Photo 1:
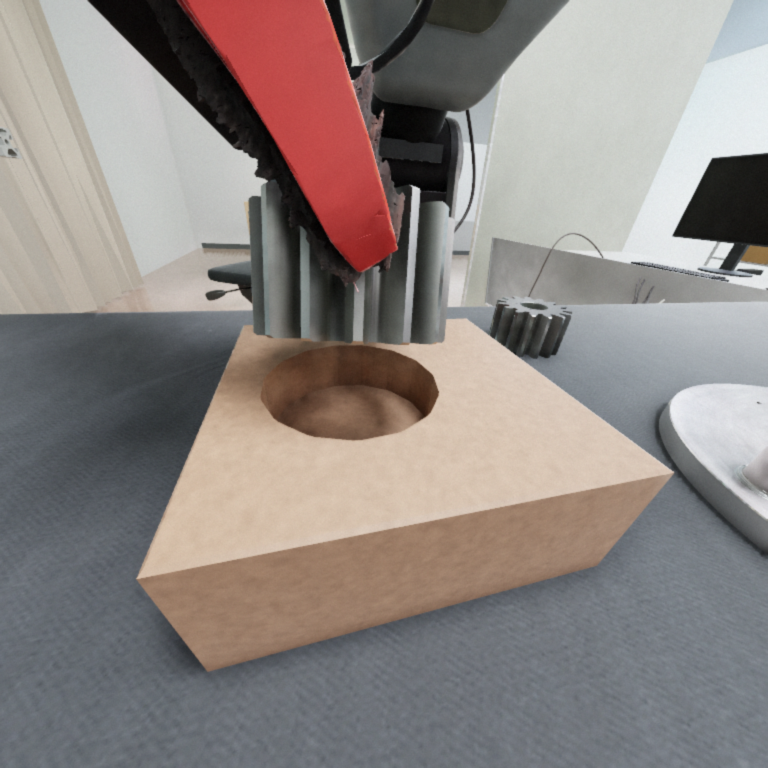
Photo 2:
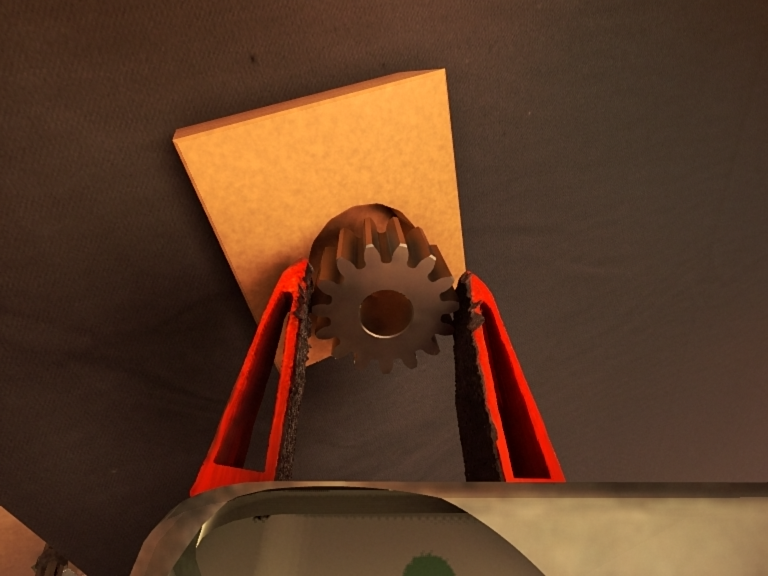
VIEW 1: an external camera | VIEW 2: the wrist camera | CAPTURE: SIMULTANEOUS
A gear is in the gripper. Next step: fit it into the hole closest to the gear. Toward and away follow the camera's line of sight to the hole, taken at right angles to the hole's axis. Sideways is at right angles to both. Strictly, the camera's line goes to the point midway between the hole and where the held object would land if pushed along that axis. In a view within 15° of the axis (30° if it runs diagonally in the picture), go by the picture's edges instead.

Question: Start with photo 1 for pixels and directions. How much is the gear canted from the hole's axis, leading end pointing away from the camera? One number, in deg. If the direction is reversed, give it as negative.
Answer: -20
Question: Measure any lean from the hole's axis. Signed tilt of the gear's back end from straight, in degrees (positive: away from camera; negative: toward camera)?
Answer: +20°
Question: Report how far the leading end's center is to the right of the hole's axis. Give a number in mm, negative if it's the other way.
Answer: 0.0
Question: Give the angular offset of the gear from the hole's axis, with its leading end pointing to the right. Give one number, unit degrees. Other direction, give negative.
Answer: -2
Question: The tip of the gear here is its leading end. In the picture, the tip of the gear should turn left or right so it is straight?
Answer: right
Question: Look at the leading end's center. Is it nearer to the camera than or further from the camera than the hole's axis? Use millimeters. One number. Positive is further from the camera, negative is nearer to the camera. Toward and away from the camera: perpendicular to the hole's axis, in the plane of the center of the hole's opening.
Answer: -0.3
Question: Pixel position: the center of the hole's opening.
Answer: (352, 381)
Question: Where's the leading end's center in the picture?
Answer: (352, 337)
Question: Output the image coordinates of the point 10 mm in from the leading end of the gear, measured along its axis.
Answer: (353, 293)
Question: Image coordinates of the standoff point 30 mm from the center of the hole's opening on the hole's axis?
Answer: (352, 255)
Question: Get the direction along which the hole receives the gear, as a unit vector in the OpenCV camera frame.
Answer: [-0.06, 0.85, 0.53]
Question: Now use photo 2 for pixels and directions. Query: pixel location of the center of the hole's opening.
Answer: (367, 263)
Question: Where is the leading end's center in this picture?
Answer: (381, 276)
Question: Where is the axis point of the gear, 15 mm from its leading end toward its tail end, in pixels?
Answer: (384, 297)
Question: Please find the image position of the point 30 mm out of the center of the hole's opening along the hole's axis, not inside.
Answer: (403, 300)
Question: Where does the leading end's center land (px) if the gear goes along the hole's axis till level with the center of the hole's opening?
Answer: (368, 263)
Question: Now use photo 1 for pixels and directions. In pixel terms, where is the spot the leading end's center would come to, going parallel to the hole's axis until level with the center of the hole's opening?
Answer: (352, 381)
